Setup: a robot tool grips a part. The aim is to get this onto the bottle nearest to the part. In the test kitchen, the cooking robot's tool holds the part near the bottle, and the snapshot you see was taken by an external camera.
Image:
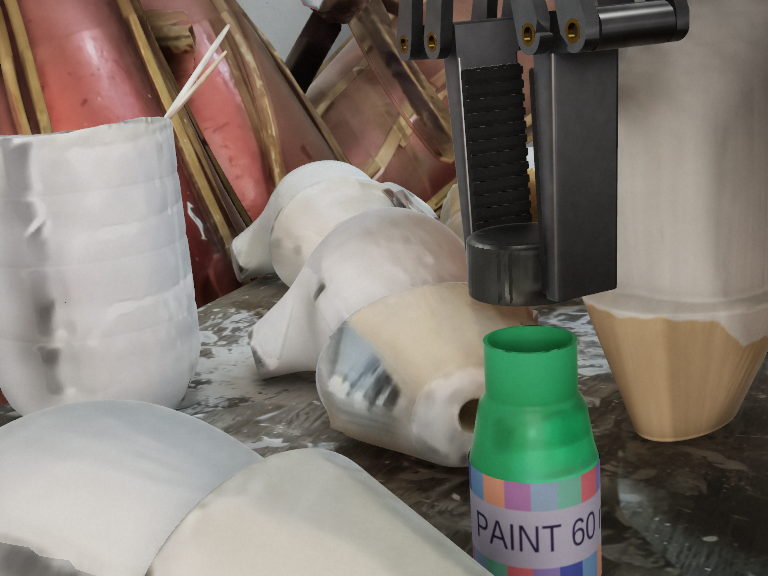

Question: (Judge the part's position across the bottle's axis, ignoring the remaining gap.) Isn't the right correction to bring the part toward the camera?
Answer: Yes

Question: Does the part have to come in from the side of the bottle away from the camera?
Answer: Yes

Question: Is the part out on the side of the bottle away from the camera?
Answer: Yes
